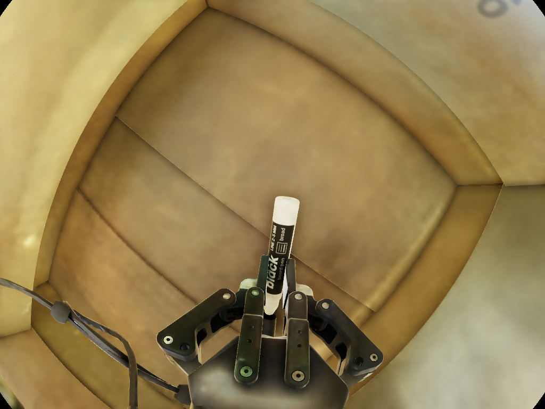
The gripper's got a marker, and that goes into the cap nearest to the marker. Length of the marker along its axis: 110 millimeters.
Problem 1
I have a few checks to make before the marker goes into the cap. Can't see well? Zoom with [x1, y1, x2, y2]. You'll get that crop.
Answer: [220, 260, 320, 360]
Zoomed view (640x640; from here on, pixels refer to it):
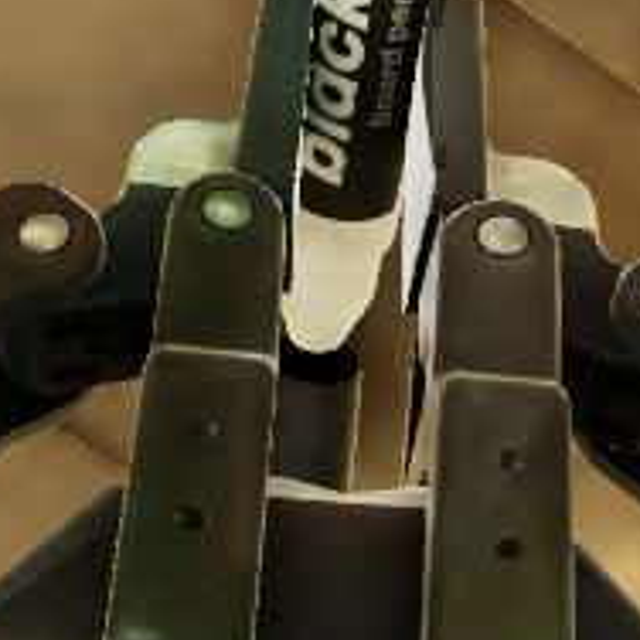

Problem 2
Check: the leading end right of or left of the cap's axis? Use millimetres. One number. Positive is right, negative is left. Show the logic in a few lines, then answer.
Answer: Leading end at [316, 334], cap at [311, 360]
Gap along the axis ≈ 5.8 mm
Pushed straight in, it lands at [310, 367]
Its miss has a component of 0.3 px left
Scale that way ≈ 6.7 px/mm
Offset = 0.3 / 6.7 = 0.0 mm
Final answer: 0.0

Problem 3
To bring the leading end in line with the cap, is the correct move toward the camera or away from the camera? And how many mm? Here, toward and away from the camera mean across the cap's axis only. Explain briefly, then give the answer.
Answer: Leading end at [316, 334], cap at [311, 360]
Gap along the axis ≈ 5.8 mm
Pushed straight in, it lands at [310, 367]
Its miss has a component of 6.3 px toward the camera
Scale that way ≈ 3.11 px/mm
Offset = 6.3 / 3.11 = 2.0 mm
Final answer: Away, 2.0 mm

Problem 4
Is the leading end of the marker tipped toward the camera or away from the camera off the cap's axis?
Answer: Away
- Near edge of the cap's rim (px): [307, 383]
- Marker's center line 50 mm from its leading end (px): [363, 53]
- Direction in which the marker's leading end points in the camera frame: [-0.13, 0.96, 0.25]
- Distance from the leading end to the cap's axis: 2.0 mm
